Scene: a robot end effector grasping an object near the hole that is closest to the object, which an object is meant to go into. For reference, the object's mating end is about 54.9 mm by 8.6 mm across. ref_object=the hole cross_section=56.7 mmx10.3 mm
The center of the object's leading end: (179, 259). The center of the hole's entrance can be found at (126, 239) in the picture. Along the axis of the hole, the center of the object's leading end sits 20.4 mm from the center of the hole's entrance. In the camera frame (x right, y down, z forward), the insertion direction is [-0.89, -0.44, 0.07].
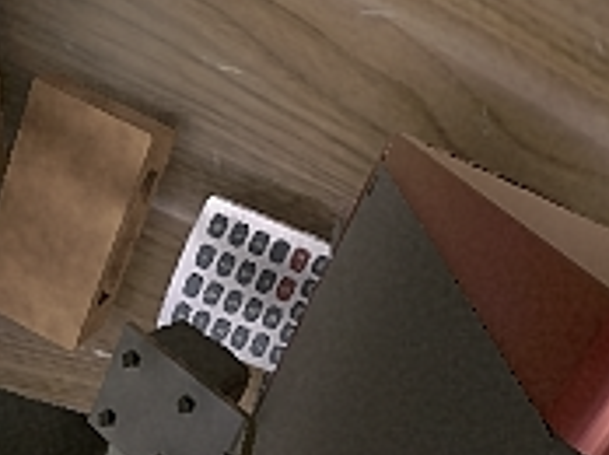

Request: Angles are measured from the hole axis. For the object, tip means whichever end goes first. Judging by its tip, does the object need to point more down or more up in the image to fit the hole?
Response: up
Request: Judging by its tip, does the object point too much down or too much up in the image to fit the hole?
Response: down
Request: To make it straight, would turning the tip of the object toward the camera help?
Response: No
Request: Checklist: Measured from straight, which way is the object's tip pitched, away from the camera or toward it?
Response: The tip is pitched 10° toward the camera.
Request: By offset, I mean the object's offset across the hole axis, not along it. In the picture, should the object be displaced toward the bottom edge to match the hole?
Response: Yes
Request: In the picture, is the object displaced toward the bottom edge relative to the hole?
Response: No
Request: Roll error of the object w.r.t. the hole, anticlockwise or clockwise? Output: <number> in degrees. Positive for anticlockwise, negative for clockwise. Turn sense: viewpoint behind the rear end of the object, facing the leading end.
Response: -2
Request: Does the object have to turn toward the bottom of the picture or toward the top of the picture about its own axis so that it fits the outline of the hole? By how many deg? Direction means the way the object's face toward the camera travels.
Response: Down, 2°
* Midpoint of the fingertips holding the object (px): (332, 322)
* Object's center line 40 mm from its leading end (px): (282, 300)
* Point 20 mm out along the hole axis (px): (175, 264)
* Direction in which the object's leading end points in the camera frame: [-0.91, -0.39, -0.11]
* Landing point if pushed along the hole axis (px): (129, 233)
